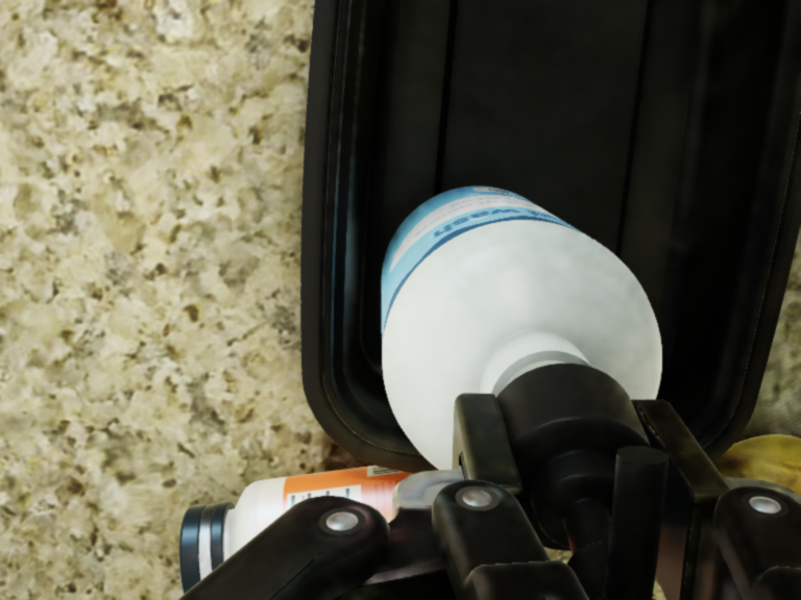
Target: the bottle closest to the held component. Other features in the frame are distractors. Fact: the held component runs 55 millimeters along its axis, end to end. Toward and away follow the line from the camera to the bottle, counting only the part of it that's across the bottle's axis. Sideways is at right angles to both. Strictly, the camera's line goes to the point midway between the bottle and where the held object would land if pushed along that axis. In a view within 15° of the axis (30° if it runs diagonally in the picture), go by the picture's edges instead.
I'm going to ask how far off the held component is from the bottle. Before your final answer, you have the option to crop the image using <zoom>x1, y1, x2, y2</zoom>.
<zoom>330, 250, 680, 600</zoom>
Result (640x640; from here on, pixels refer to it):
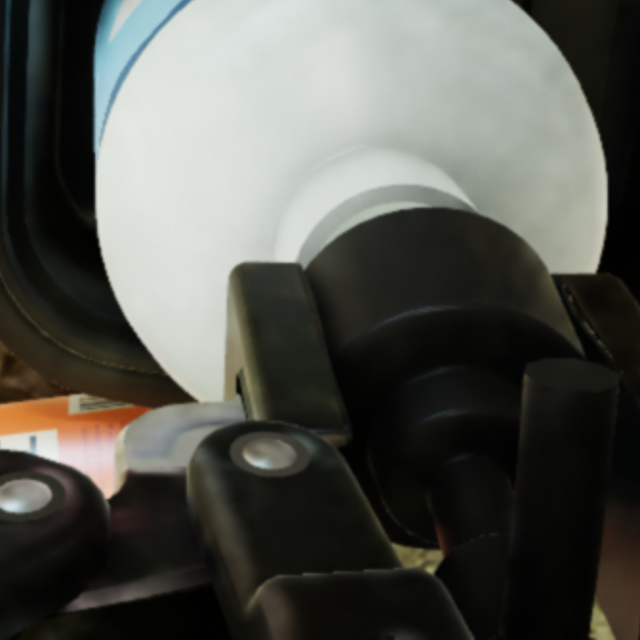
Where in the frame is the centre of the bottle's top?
(400, 291)
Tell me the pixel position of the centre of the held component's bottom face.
(420, 322)
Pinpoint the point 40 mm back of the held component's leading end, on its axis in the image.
(500, 598)
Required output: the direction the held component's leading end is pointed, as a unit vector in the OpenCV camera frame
[0.00, -0.42, 0.91]
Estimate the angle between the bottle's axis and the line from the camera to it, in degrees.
21 deg
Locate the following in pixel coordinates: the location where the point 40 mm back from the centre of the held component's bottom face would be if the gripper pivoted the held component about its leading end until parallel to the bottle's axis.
(522, 492)
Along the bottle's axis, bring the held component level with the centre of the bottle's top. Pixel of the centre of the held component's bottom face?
(399, 287)
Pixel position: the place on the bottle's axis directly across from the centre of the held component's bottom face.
(421, 326)
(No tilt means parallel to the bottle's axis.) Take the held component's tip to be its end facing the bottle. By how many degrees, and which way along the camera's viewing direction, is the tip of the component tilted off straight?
11° toward the camera
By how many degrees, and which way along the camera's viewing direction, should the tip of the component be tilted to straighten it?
11° away from the camera
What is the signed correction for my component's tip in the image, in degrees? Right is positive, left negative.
-8°
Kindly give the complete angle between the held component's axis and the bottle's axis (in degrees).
14 deg
